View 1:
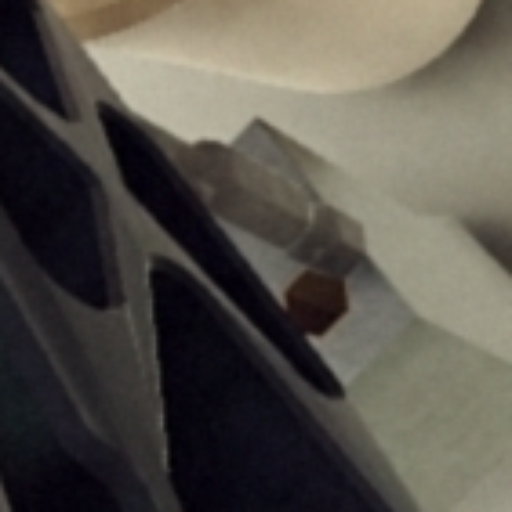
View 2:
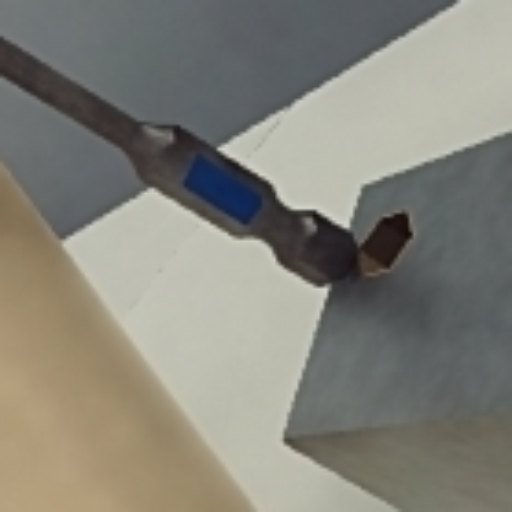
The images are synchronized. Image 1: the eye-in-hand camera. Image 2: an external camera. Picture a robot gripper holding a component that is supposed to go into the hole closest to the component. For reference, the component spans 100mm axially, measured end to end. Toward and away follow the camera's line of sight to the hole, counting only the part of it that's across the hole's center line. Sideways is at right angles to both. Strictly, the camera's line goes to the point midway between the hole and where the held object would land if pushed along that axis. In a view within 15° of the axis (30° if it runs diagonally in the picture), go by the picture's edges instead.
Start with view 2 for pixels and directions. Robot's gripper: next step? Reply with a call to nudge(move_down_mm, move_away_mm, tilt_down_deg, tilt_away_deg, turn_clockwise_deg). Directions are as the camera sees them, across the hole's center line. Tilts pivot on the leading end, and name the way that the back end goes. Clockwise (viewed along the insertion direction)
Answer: nudge(-4.3, -3.9, 0, 0, 0)
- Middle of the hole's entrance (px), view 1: (315, 300)
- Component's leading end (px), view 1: (342, 250)
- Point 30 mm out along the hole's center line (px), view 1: (140, 216)
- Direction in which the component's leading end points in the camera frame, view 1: [0.53, 0.32, 0.79]
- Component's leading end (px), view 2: (341, 264)
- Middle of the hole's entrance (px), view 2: (384, 243)
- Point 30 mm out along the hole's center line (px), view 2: (158, 101)
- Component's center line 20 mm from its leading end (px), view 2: (195, 175)
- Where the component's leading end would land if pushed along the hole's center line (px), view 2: (344, 266)
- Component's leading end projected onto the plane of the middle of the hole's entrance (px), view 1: (345, 251)
